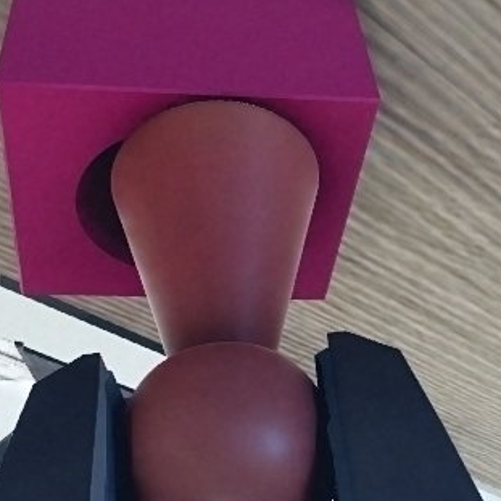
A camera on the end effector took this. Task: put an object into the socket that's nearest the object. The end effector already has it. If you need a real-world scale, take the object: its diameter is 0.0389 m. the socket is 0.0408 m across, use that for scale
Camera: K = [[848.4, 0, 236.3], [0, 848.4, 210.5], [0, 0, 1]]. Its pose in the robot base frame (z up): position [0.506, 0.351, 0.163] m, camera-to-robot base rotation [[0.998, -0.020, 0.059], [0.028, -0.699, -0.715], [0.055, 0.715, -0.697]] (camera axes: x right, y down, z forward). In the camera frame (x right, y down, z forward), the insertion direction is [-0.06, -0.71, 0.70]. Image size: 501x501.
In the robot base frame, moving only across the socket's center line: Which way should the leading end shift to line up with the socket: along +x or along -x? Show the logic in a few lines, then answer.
Move right ≈ -7.0 mm, along [1.00, 0.02, 0.00]
Move farther from the camera ≈ 9.0 mm, along [0.02, -1.00, 0.00]
x: -7.0 × 1.0 + 9.0 × 0.02 = -6.8 mm
Answer: -x
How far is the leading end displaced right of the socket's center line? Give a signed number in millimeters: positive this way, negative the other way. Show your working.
Leading end at (215, 180), socket at (179, 206)
Gap along the axis ≈ 2.1 mm
Pushed straight in, it lands at (214, 172)
Its miss has a component of 36.0 px right
Scale that way ≈ 5.15 px/mm
Offset = 36.0 / 5.15 = 7.0 mm
Answer: 7.0
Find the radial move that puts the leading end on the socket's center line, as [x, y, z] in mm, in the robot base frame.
[-6.8, -9.1, 0.0]
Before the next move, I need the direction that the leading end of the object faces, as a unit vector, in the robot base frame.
[0.00, -0.01, -1.00]
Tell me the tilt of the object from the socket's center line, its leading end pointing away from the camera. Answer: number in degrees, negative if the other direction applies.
1
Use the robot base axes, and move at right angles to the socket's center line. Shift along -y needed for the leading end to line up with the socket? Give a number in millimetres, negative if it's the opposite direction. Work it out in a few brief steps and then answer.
Move right ≈ -7.0 mm, along [1.00, 0.02, 0.00]
Move farther from the camera ≈ 9.0 mm, along [0.02, -1.00, 0.00]
y: -7.0 × 0.02 + 9.0 × -1.0 = -9.1 mm
Answer: 9.1
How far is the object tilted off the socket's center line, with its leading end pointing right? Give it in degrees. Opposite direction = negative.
0
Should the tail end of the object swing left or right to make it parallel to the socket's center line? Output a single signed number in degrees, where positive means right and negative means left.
0
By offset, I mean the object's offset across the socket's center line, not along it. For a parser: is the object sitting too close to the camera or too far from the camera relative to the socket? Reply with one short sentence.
It is too close to the camera.
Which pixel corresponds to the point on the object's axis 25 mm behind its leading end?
(220, 281)
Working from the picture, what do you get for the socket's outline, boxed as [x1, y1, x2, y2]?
[75, 127, 282, 273]
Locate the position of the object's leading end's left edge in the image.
(111, 183)
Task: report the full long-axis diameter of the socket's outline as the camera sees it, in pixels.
207
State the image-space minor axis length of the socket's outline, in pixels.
145
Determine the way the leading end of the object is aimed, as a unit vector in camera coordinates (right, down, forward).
[-0.05, -0.71, 0.71]
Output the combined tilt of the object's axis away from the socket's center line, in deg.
1
